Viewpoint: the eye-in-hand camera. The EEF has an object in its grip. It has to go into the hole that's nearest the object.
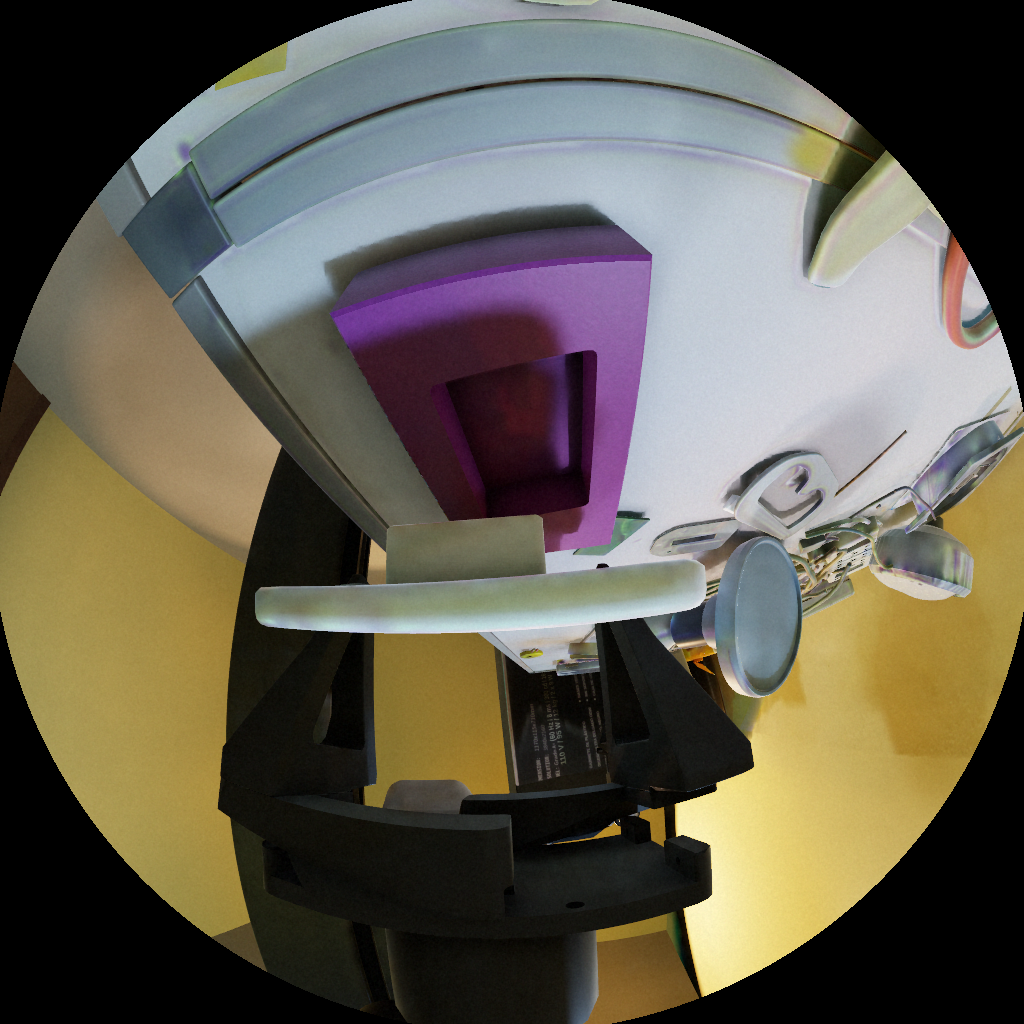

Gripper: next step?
Tilt the object's tail end 12.4 degrees toward the viewer, pivoting on its leading end. Turn it 6.8 degrees anticlockwise, as seen from its tail end. Shift the object 15.9 mm to the right and 18.3 mm toward the viewer. Then guide it straight in.
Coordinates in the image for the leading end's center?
[475, 545]
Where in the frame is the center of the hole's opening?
[527, 459]
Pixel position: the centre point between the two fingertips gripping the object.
[478, 578]
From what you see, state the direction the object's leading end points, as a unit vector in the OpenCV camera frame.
[-0.06, -0.95, 0.31]
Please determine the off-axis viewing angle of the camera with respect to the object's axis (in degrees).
77.1 degrees
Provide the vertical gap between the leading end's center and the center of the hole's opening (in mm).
15.6 mm
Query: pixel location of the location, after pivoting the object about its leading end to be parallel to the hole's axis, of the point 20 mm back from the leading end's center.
[477, 613]
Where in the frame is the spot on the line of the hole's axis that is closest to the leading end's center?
[534, 509]
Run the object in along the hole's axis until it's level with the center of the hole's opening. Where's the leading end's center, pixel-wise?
[474, 499]
